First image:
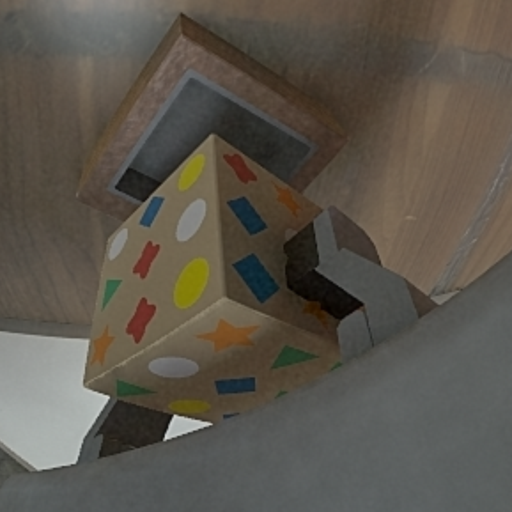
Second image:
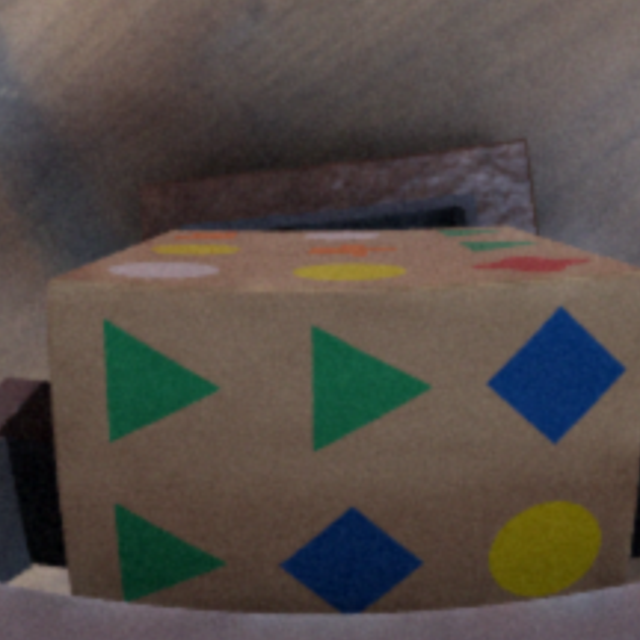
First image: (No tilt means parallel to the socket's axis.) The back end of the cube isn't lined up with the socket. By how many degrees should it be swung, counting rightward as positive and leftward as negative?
+3°
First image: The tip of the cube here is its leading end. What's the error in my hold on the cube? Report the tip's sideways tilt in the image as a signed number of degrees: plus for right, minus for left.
3°
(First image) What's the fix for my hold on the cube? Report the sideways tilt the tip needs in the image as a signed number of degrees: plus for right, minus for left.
-3°
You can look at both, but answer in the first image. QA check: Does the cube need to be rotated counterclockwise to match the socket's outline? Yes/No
Yes
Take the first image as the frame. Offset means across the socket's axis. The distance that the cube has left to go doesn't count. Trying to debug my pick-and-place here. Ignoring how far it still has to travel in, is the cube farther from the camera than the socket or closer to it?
Farther
